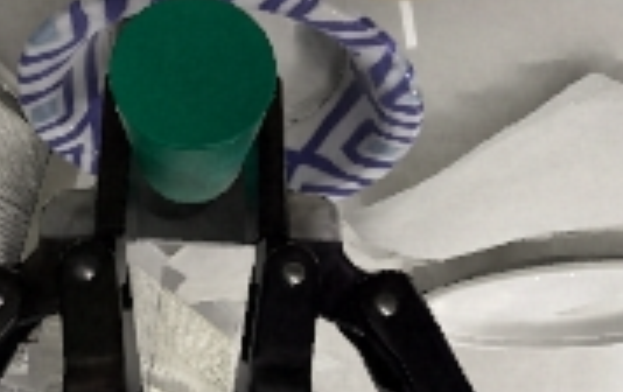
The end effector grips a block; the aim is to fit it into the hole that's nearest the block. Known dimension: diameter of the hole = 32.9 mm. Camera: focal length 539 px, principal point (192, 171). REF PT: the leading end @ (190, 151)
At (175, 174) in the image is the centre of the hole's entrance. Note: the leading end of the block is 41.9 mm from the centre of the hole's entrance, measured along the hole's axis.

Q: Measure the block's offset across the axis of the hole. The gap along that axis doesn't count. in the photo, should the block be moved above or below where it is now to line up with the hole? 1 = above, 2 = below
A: 1
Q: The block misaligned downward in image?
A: Yes
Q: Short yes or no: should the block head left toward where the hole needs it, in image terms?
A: Yes
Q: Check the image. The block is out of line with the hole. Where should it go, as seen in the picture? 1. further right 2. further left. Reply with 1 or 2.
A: 2
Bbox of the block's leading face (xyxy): [137, 102, 242, 203]
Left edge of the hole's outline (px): (129, 174)
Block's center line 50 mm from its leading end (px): (194, 87)
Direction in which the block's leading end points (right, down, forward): [-0.02, 0.21, 0.98]
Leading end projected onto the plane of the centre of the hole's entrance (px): (185, 181)
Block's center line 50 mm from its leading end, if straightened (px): (199, 85)
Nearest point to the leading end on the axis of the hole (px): (176, 143)
